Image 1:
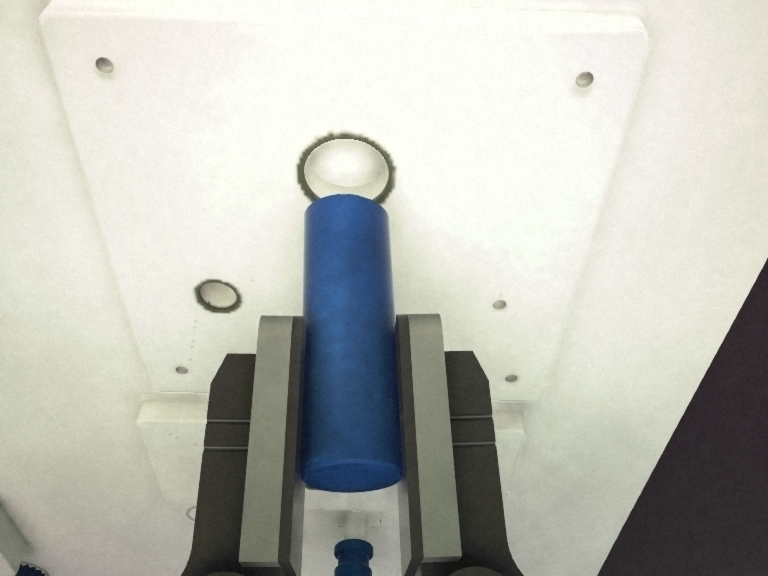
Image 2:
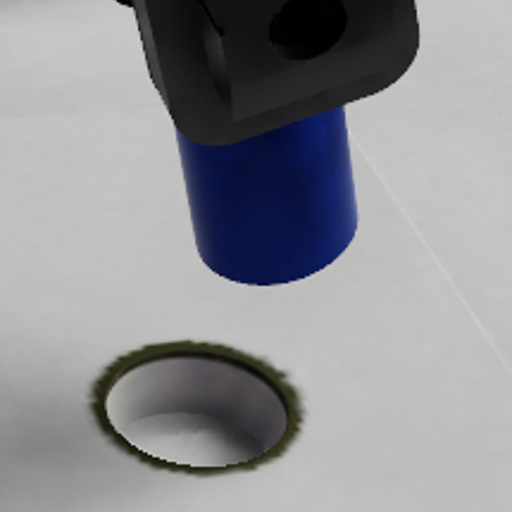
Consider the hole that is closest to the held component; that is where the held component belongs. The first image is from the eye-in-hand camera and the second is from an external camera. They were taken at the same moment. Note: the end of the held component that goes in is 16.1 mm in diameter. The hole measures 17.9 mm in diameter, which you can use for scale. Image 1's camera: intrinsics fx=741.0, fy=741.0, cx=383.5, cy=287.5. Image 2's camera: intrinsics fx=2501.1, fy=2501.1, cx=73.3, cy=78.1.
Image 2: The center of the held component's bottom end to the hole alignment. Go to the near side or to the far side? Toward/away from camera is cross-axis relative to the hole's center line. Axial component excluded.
near side

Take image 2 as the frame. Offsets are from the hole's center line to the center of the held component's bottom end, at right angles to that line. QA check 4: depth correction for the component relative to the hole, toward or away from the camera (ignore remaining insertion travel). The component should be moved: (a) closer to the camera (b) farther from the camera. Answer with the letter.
a

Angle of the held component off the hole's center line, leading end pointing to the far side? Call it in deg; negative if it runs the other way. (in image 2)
9

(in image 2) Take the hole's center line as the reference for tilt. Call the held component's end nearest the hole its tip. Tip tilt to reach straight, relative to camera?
9° toward the camera.

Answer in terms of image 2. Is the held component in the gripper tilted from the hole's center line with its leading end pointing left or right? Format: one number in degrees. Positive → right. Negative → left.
12

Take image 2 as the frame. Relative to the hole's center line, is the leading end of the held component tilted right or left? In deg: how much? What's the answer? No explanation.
right, 12 degrees

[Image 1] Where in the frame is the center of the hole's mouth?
(346, 175)

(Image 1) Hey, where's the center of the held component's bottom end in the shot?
(346, 216)

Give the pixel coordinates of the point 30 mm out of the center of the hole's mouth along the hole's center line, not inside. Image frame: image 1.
(338, 274)

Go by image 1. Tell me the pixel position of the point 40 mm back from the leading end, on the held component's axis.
(350, 422)

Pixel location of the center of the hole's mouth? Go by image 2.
(196, 405)

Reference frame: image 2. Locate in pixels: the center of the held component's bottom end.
(277, 233)

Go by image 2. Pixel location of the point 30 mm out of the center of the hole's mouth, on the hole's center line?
(223, 151)

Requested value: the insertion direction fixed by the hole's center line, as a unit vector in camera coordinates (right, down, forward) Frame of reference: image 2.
[-0.06, 0.85, 0.52]

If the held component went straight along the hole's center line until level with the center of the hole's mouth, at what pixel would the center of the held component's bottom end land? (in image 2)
(257, 405)

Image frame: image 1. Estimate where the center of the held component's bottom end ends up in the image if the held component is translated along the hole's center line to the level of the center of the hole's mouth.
(351, 152)
